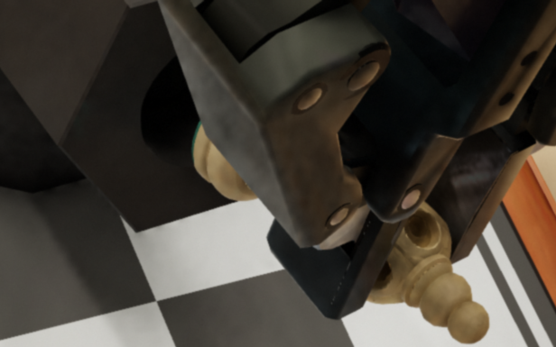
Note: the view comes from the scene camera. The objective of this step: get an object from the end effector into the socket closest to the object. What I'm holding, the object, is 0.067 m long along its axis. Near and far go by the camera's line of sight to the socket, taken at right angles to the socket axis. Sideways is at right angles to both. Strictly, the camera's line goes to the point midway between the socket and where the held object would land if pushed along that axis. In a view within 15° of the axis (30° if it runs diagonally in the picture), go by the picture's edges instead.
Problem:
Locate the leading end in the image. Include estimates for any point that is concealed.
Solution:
(244, 118)

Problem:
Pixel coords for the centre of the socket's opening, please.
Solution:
(206, 103)

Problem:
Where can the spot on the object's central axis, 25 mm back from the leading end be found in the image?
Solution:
(329, 194)

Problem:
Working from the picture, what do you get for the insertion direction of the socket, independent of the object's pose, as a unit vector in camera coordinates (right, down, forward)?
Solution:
[-0.41, -0.58, 0.71]

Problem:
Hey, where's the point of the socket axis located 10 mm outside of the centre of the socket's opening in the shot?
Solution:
(229, 130)

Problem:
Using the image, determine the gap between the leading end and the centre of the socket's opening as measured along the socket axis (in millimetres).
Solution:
9.2 mm

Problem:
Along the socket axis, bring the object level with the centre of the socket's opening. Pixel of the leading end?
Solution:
(223, 93)

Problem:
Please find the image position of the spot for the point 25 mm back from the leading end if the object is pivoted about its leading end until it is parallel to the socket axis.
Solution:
(305, 188)

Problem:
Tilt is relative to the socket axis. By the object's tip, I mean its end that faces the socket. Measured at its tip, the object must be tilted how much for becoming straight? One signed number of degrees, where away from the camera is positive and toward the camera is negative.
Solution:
+15°

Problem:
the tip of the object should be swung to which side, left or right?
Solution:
right

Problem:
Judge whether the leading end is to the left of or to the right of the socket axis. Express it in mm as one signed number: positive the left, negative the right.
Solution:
-3.8

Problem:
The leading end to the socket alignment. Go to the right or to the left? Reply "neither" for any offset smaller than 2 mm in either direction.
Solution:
left
